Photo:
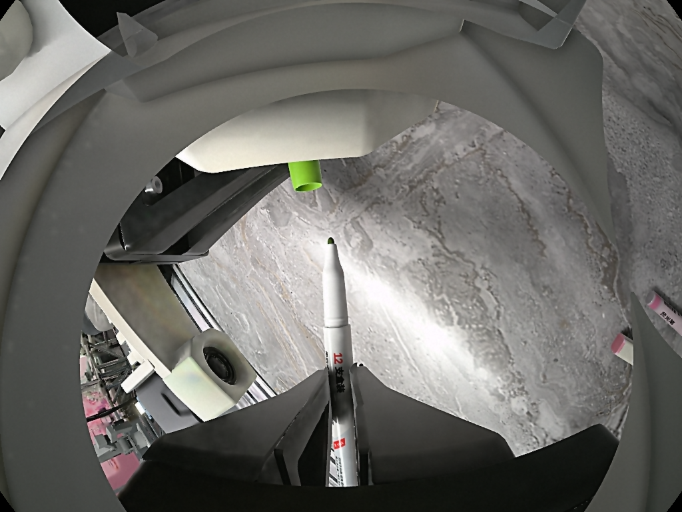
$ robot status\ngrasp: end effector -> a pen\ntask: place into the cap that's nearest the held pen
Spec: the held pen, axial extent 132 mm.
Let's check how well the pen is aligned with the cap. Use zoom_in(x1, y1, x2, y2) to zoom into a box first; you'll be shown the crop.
zoom_in(230, 130, 410, 310)
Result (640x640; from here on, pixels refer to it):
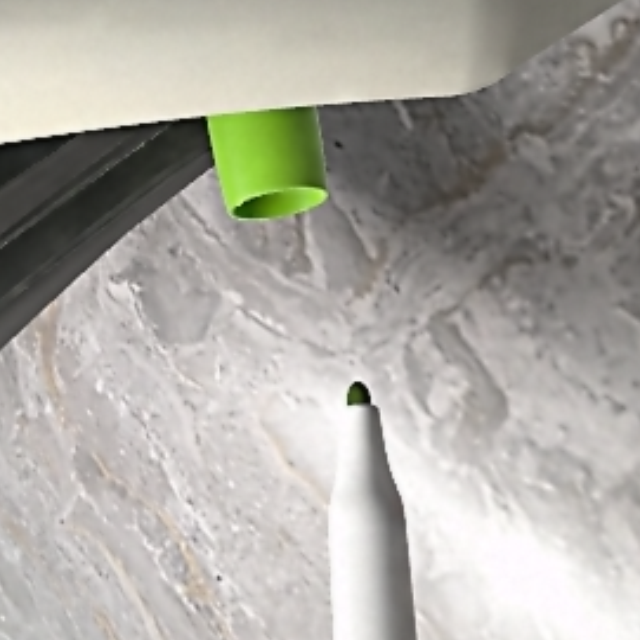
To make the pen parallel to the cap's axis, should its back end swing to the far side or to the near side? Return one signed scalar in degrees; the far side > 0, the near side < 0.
4
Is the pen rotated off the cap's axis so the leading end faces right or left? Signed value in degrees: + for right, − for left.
7
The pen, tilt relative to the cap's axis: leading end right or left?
Right
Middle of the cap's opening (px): [278, 204]
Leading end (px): [357, 381]
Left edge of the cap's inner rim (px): [234, 213]
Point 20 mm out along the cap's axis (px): [313, 387]
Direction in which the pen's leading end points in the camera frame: [-0.07, -0.99, 0.10]
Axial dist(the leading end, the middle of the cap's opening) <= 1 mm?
No
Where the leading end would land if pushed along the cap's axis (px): [320, 195]
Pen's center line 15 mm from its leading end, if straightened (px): [386, 523]
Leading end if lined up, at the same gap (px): [314, 390]
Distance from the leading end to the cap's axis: 4.6 mm
